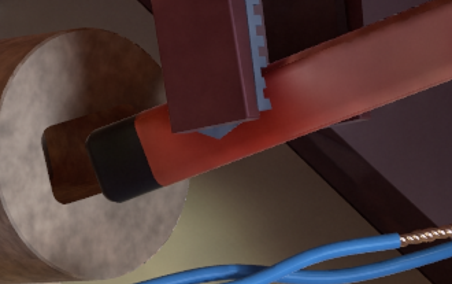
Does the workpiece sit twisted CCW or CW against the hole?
It sits twisted 2° CCW.
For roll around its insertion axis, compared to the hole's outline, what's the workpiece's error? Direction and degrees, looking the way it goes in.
Counterclockwise 2°
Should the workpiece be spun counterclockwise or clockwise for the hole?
Clockwise
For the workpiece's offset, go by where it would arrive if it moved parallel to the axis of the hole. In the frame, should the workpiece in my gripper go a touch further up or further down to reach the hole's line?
up
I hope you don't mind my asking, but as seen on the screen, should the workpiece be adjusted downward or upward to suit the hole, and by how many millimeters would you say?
Upward, 1.8 mm
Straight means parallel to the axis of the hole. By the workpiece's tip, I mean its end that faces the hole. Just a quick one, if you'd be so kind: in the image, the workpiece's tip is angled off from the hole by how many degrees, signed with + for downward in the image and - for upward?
+12°
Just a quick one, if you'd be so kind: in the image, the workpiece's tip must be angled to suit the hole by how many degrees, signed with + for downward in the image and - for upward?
-12°
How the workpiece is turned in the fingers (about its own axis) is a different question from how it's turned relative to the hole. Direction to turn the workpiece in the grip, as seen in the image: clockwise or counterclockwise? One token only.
clockwise
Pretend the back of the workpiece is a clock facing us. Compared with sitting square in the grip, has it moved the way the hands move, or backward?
It has moved backward, 13°.
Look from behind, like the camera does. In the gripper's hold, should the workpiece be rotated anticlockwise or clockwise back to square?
It should be rotated clockwise by 13 degrees.
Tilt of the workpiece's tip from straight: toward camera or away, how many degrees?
Toward, 10°
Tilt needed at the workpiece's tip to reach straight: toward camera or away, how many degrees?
Away, 10°
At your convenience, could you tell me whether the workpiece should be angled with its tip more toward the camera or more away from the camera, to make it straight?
Away
